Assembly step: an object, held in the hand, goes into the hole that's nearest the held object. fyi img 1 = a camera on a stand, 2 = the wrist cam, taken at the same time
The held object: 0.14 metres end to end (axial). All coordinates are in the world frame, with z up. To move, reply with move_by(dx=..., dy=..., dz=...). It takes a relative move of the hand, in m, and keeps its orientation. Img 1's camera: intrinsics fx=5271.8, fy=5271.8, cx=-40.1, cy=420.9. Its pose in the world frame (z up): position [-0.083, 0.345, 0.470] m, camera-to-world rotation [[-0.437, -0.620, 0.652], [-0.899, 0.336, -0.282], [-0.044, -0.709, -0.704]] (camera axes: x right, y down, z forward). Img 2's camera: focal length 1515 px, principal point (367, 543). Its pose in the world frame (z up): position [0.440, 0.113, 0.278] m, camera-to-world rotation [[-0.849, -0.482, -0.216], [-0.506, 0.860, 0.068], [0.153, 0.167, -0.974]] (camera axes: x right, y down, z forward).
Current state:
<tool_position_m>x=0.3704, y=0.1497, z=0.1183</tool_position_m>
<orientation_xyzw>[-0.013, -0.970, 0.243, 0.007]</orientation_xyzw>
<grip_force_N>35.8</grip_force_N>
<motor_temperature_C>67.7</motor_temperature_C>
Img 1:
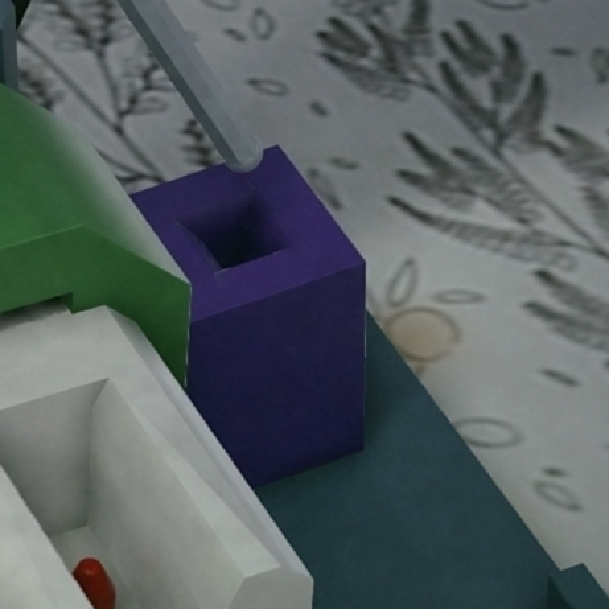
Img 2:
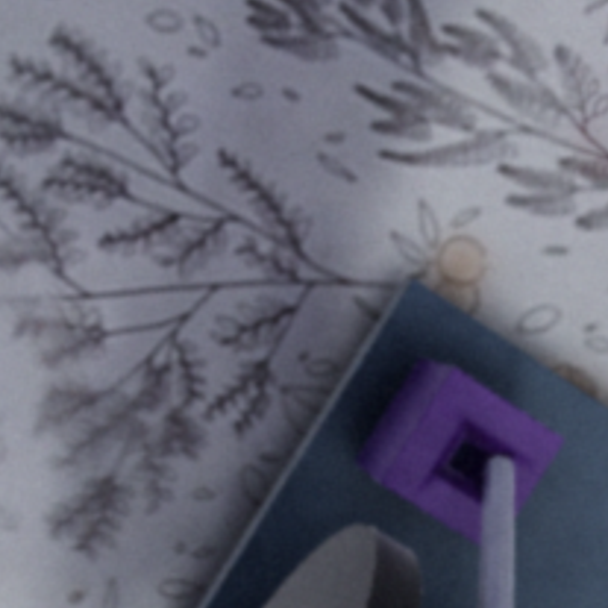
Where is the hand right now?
x=0.3704, y=0.1497, z=0.1183

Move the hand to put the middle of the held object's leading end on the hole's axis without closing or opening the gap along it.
move_by(dx=0.0013, dy=0.0017, dz=0.0000)
